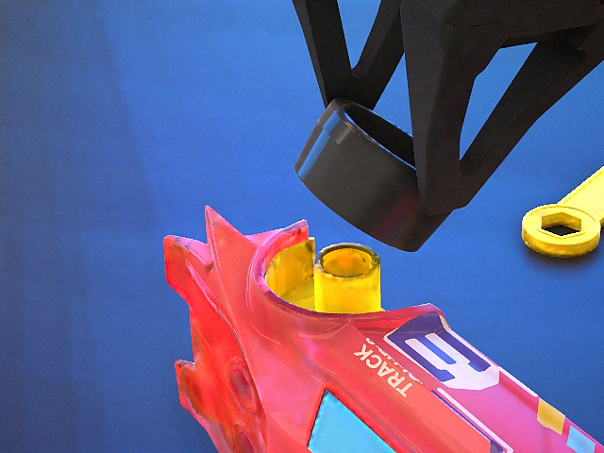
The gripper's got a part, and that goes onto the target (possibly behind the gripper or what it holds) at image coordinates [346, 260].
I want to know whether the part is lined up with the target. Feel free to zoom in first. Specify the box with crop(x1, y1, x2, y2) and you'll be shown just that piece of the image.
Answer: crop(230, 90, 470, 330)
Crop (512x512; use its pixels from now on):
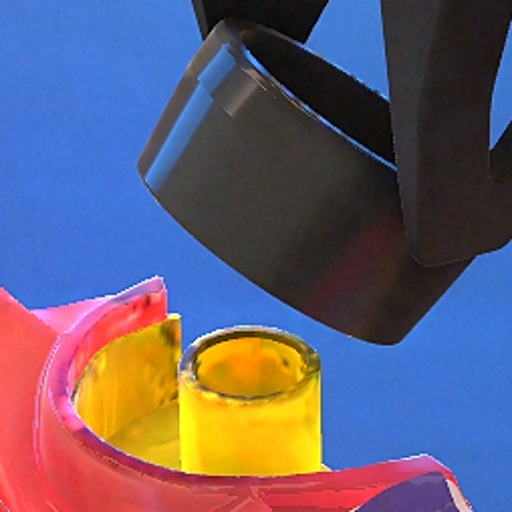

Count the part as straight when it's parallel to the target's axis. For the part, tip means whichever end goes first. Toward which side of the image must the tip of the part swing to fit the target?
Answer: Right

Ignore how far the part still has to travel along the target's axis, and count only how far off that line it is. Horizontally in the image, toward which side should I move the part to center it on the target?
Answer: The left.

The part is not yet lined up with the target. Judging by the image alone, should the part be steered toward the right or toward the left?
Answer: Toward the left

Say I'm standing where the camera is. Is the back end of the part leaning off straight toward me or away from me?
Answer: Away

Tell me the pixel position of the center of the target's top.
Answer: [249, 362]

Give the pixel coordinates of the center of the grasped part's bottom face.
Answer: [269, 249]

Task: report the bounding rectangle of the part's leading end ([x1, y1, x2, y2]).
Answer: [135, 155, 403, 347]

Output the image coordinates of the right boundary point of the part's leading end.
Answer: [402, 334]

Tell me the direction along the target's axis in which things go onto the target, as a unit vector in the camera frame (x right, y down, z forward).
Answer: [0.03, 0.85, 0.53]

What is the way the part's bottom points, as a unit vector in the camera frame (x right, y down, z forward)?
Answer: [-0.55, 0.80, 0.26]

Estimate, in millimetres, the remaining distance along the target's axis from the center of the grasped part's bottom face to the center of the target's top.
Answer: 17.7 mm

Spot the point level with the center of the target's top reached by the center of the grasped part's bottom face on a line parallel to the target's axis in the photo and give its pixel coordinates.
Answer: [271, 356]

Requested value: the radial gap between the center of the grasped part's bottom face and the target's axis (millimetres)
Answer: 3.5 mm
